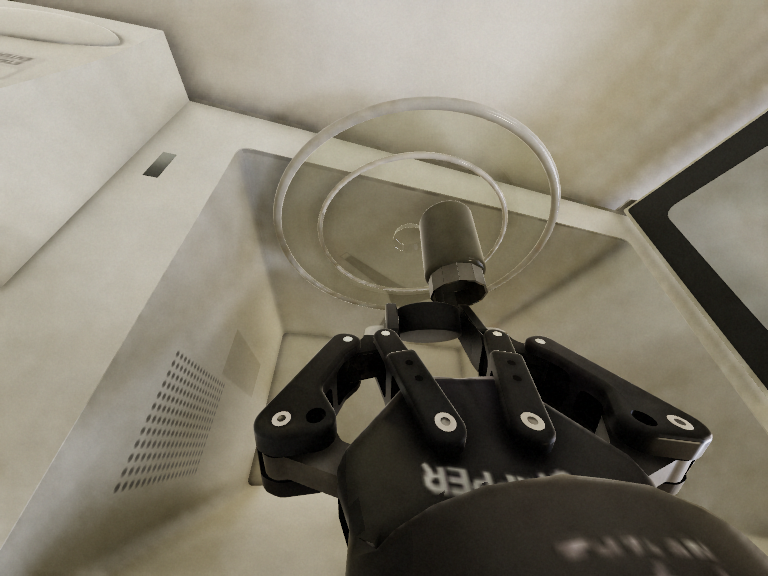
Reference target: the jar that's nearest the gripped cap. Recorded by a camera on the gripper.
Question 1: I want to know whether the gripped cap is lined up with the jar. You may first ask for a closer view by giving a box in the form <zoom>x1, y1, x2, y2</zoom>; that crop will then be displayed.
<zoom>330, 230, 520, 420</zoom>
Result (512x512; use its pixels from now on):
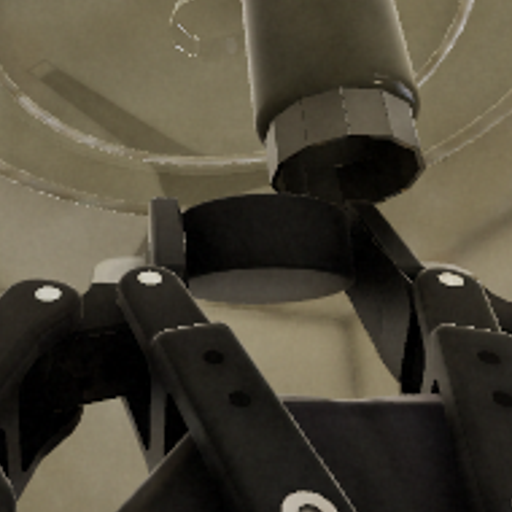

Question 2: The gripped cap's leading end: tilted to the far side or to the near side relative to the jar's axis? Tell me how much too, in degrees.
near side, 9°

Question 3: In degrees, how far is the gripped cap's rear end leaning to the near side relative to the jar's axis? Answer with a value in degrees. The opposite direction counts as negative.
-9

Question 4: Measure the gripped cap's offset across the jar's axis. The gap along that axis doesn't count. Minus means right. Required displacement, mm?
-23 mm

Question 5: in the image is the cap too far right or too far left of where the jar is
too far left

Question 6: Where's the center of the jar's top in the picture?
(346, 176)

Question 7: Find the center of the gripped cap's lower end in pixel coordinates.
(258, 220)

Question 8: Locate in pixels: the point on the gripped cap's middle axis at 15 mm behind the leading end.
(262, 279)

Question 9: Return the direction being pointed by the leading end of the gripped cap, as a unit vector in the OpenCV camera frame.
[0.01, -0.92, 0.40]

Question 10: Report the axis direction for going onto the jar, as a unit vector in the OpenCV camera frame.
[0.00, -0.84, 0.54]

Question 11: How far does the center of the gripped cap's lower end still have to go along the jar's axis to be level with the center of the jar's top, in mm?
8 mm

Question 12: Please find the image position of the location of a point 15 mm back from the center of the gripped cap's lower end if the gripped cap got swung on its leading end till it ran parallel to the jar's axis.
(264, 276)

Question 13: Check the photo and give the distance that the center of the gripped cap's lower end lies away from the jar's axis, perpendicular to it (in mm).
23 mm

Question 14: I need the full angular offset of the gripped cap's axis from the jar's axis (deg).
9°
